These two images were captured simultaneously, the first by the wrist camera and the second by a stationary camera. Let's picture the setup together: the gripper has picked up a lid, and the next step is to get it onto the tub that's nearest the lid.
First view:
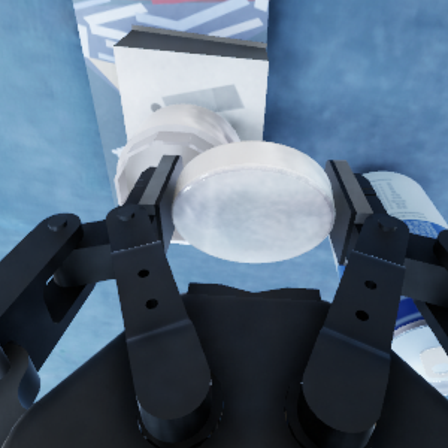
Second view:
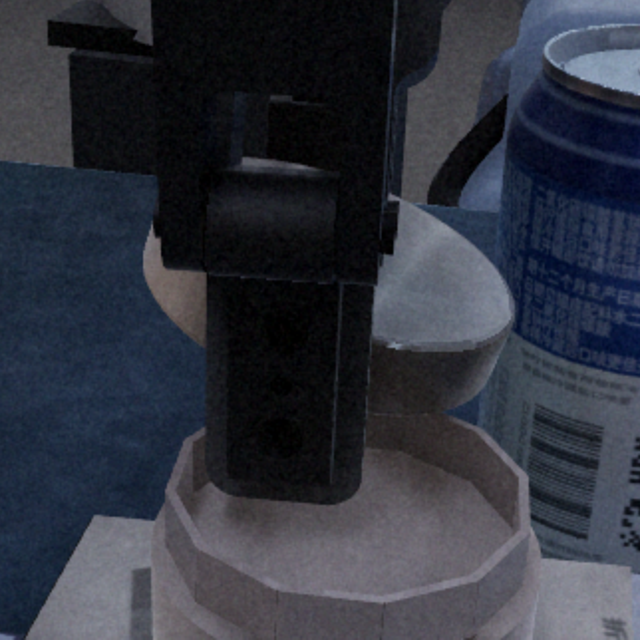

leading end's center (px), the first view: (252, 197)
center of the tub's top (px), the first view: (174, 196)
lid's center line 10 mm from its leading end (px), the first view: (251, 218)
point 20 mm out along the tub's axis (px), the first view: (164, 225)
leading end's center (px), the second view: (316, 310)
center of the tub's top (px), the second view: (349, 482)
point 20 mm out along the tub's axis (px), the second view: (356, 359)
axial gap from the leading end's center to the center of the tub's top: 10 mm
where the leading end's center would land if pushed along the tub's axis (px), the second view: (314, 365)
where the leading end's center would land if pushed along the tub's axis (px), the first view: (252, 183)
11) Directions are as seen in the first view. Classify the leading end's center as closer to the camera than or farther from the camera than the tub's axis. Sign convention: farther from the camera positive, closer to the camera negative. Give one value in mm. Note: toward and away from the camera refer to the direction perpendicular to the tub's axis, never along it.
-14
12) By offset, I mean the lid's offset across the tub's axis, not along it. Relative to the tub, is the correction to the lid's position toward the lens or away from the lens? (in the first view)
Away from the lens
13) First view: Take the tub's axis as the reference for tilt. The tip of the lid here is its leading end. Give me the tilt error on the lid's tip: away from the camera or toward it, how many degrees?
Toward the camera, 16°
